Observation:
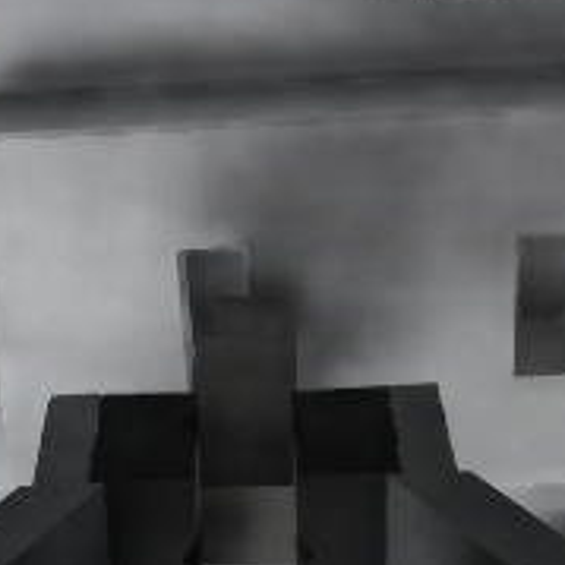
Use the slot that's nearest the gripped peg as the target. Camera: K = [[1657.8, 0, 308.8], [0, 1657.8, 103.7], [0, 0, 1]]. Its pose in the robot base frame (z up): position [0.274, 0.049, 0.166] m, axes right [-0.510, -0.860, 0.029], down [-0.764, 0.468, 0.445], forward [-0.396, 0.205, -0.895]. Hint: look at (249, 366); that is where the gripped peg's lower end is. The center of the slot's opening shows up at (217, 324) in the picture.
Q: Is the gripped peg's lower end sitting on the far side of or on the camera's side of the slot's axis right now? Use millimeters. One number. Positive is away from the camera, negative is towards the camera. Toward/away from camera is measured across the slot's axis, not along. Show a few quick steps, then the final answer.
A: Leading end at (249, 366), slot at (217, 324)
Gap along the axis ≈ 2.8 mm
Pushed straight in, it lands at (249, 351)
Its miss has a component of 25.7 px away from the camera
Scale that way ≈ 7.58 px/mm
Offset = 25.7 / 7.58 = 3.4 mm
Answer: 3.4
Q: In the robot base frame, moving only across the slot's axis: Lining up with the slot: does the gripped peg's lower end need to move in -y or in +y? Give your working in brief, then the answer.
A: Move right ≈ -3.6 mm, along [-0.54, -0.84, 0.00]
Move away from the camera ≈ -3.4 mm, along [-0.84, 0.54, 0.00]
y: -3.6 × -0.84 + -3.4 × 0.54 = 1.2 mm
Answer: +y
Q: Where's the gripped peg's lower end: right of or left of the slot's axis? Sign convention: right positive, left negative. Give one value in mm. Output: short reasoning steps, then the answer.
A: Leading end at (249, 366), slot at (217, 324)
Gap along the axis ≈ 2.8 mm
Pushed straight in, it lands at (249, 351)
Its miss has a component of 32.8 px right
Scale that way ≈ 9.11 px/mm
Offset = 32.8 / 9.11 = 3.6 mm
Answer: 3.6
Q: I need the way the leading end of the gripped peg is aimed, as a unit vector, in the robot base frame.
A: [0.01, -0.01, -1.00]
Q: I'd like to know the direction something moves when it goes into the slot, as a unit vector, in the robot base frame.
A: [0.00, 0.00, -1.00]
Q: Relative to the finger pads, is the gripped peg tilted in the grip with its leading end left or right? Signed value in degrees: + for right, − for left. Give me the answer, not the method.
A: 1
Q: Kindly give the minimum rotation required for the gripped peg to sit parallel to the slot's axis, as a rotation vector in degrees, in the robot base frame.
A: [1, 1, 0]
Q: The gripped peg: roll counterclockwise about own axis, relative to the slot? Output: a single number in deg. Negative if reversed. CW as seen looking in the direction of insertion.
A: -2
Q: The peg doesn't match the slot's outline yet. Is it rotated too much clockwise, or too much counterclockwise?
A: It's rotated too much clockwise.
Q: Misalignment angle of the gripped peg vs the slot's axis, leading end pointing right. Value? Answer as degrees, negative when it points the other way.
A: 0
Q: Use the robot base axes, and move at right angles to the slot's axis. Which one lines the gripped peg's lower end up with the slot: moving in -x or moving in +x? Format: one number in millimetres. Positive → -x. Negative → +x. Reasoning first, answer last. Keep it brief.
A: Move right ≈ -3.6 mm, along [-0.54, -0.84, 0.00]
Move away from the camera ≈ -3.4 mm, along [-0.84, 0.54, 0.00]
x: -3.6 × -0.54 + -3.4 × -0.84 = 4.8 mm
Answer: -4.8
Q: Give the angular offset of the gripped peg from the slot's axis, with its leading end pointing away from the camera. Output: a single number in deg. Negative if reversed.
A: -1
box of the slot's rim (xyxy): [176, 246, 256, 399]
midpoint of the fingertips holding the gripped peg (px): (246, 440)
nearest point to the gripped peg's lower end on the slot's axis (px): (216, 339)
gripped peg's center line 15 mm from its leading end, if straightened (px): (249, 453)
